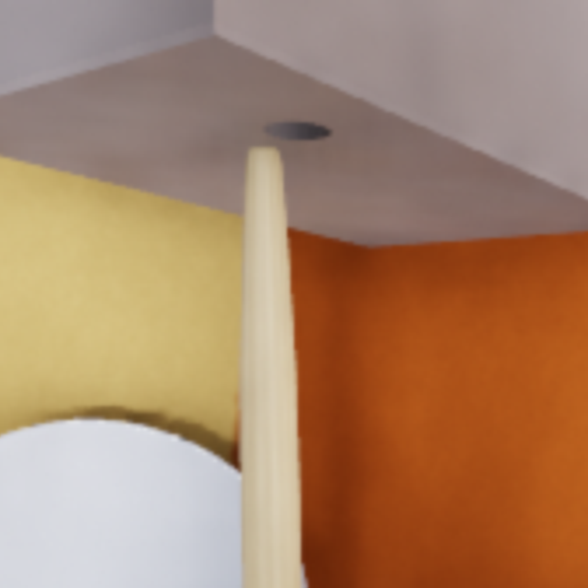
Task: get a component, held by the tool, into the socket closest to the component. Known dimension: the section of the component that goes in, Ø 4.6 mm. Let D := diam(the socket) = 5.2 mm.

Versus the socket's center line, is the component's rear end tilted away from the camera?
Yes

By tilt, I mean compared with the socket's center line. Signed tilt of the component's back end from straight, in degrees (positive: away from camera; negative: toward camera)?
+15.1°

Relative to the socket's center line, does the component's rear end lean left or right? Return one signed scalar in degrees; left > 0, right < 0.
-3.9

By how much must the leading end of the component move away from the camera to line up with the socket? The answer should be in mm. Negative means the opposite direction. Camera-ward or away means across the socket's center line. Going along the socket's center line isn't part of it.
-2.1

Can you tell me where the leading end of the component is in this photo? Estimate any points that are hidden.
[263, 147]

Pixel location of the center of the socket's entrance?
[297, 131]

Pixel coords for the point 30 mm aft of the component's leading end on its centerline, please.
[271, 505]

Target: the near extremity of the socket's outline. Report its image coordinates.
[298, 121]

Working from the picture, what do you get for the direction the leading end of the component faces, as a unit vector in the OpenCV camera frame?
[-0.02, -0.96, -0.27]

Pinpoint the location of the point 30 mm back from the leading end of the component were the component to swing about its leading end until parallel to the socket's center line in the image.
[244, 530]

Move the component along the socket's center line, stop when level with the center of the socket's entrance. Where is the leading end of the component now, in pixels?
[263, 136]

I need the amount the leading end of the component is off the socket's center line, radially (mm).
3.3 mm
